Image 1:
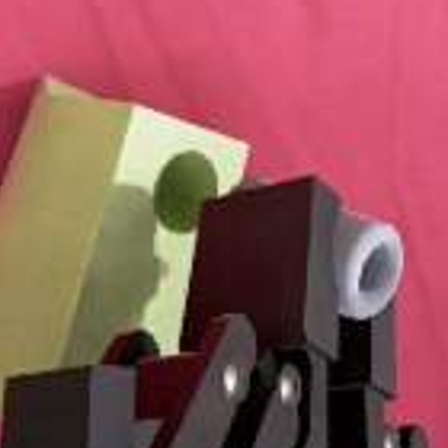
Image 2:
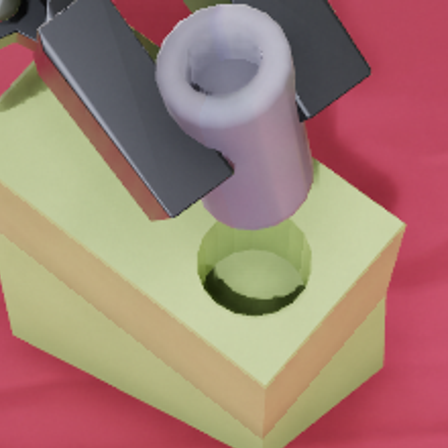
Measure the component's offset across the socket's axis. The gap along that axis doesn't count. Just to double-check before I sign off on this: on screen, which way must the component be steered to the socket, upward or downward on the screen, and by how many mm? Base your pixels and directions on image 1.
Upward, 1.8 mm
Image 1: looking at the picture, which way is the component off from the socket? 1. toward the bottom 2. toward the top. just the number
1
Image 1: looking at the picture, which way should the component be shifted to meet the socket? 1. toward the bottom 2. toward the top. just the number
2
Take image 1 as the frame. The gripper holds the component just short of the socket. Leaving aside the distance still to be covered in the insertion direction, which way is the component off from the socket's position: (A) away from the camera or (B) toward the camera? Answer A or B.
B
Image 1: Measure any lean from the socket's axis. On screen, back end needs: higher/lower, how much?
Higher, 7°
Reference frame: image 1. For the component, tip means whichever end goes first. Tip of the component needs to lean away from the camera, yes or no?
Yes
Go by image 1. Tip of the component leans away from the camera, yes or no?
No
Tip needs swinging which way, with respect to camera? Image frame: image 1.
Away from the camera.
